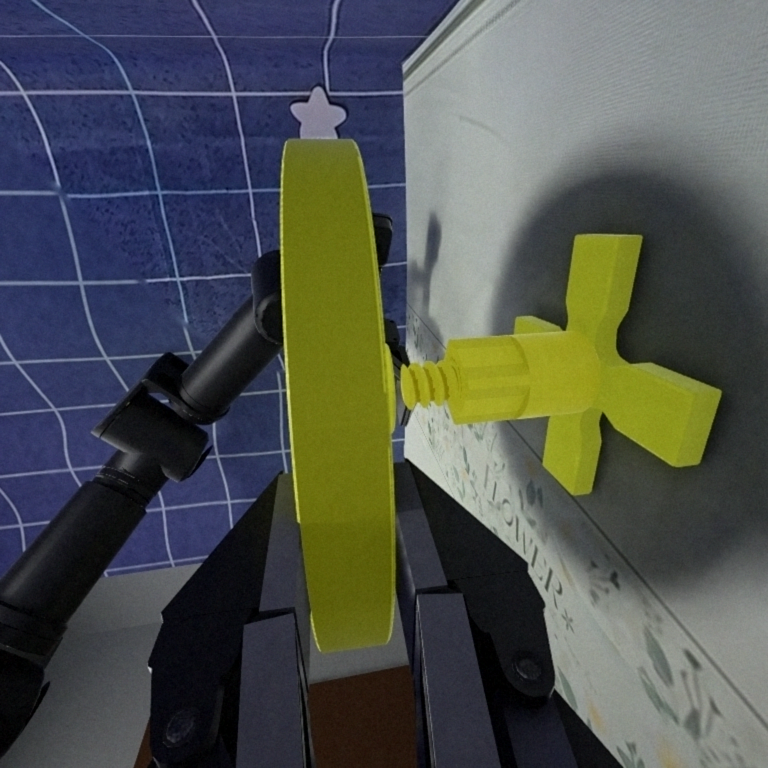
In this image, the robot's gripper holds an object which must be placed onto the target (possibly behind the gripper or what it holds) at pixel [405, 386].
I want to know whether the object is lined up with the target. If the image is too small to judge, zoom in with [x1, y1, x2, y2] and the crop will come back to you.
[280, 300, 440, 460]
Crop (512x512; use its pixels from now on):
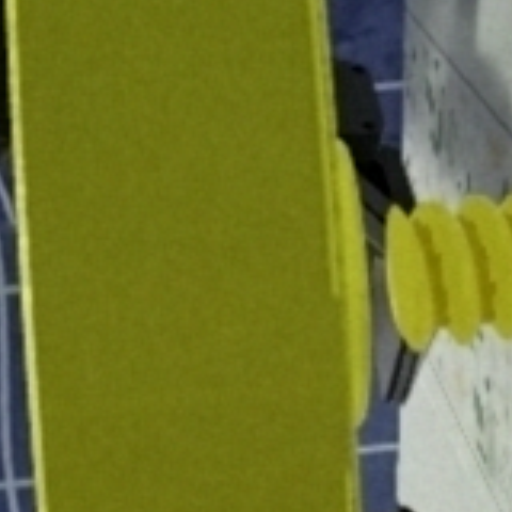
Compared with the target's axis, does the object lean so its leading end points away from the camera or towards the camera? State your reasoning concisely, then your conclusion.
If it were straight, the object would be seen about 81° from end-on
It's seen about 82° from end-on
Its back end leans 82 - 81 = 1° away from the camera, so its leading end points towards the camera
Answer: towards
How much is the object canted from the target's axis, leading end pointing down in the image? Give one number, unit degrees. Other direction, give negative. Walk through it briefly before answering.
Leading end at [347, 282]
30 mm back along its center line: [135, 297]
If it were straight, that would be at [135, 301]
The difference has a component of 4.4 px up in the image
At about 7.18 px/mm, that's 4.4 / 7.18 = 0.6 mm
Its back end leans asin(0.6 / 30) = 1° that way, so its leading end points down in the image
Answer: +1
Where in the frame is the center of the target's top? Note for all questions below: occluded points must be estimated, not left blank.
[400, 277]
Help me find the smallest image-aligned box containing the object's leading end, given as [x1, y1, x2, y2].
[328, 138, 371, 427]
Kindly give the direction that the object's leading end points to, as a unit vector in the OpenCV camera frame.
[0.99, -0.07, 0.12]
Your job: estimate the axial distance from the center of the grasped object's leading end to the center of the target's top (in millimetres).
8.3
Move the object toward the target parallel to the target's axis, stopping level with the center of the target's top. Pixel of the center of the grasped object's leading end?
[404, 277]
